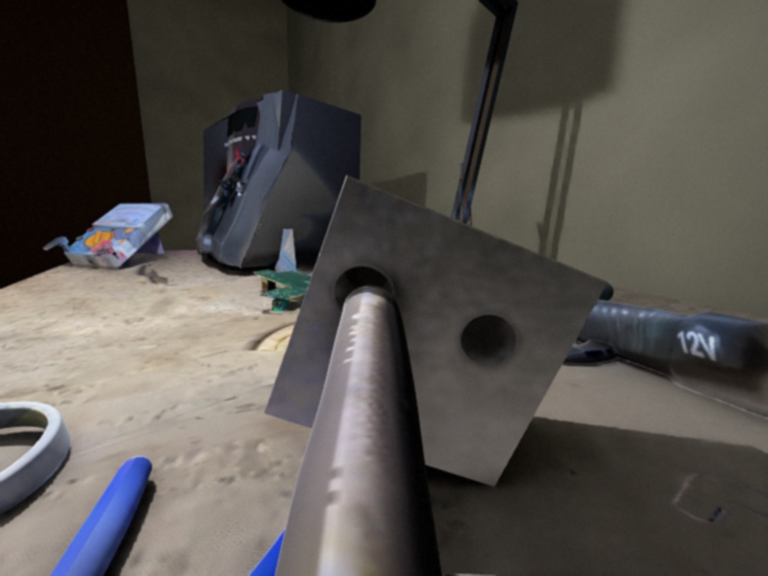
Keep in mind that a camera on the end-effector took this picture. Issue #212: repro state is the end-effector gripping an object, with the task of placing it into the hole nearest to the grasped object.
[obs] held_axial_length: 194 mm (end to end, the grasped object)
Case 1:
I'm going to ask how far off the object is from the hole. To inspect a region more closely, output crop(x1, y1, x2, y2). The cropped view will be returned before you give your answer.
crop(210, 230, 510, 530)
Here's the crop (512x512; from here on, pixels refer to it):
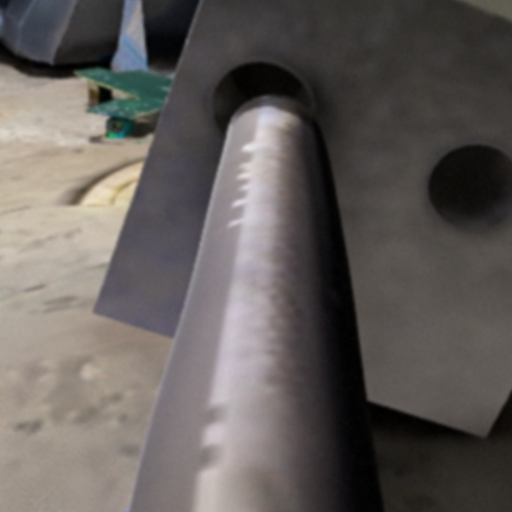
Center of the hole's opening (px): (261, 109)
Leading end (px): (275, 137)
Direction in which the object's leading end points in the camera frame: [-0.03, -0.29, 0.96]

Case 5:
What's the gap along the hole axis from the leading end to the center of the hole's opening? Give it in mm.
Unclear from nearly end-on: roughly 0 to 3 mm. A look from the side would help.
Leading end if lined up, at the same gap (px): (261, 111)
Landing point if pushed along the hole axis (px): (275, 136)

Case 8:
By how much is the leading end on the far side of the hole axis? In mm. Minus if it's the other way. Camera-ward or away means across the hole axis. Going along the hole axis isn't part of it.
5.1

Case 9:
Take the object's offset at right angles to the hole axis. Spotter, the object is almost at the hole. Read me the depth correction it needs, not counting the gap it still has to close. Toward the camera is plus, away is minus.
+5.1 mm

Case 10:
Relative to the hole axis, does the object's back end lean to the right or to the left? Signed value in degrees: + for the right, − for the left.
1

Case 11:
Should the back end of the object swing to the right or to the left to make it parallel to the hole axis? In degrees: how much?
1° left

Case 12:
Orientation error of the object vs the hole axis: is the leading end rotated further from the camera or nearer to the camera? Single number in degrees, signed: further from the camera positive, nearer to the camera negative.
-4

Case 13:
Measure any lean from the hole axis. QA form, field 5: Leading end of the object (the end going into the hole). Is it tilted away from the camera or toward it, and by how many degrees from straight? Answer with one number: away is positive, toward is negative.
-4°
